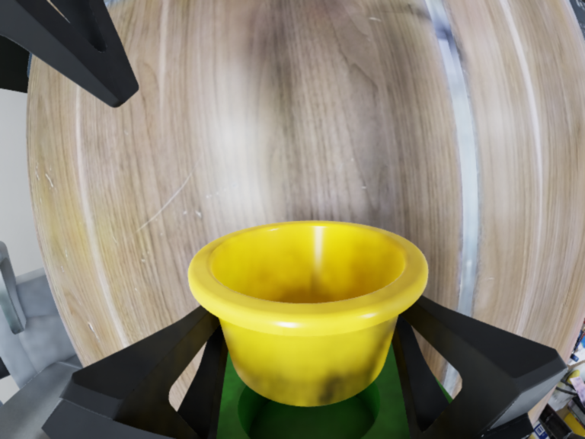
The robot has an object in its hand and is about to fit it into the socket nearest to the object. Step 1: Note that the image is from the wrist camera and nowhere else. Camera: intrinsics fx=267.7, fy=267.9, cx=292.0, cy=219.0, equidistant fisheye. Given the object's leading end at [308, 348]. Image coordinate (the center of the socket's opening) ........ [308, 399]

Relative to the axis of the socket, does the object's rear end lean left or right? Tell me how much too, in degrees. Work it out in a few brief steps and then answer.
Leading end at [308, 348]
30 mm back along its center line: [308, 291]
If it were straight, that would be at [302, 289]
The difference has a component of 5.6 px right
At about 2.55 px/mm, that's 5.6 / 2.55 = 2.2 mm
Its rear end leans asin(2.2 / 30) = 4° that way, so its leading end points left
Final answer: 4° right
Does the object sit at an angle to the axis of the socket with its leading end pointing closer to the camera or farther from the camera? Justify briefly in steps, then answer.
If it were straight, the object would be seen about 52° from end-on
It's seen about 48° from end-on
Its rear end leans 52 - 48 = 4° closer to the camera, so its leading end points farther from the camera
Final answer: farther
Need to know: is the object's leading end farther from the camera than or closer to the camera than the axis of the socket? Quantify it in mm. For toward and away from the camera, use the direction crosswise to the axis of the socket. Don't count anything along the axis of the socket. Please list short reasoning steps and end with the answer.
Leading end at [308, 348], socket at [308, 399]
Gap along the axis ≈ 35.4 mm
Pushed straight in, it lands at [314, 399]
Its miss has a component of 1.1 px closer to the camera
Scale that way ≈ 1.36 px/mm
Offset = 1.1 / 1.36 = 0.8 mm
Final answer: 0.8 mm closer
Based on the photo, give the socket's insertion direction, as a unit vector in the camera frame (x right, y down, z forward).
[0.11, 0.98, 0.17]
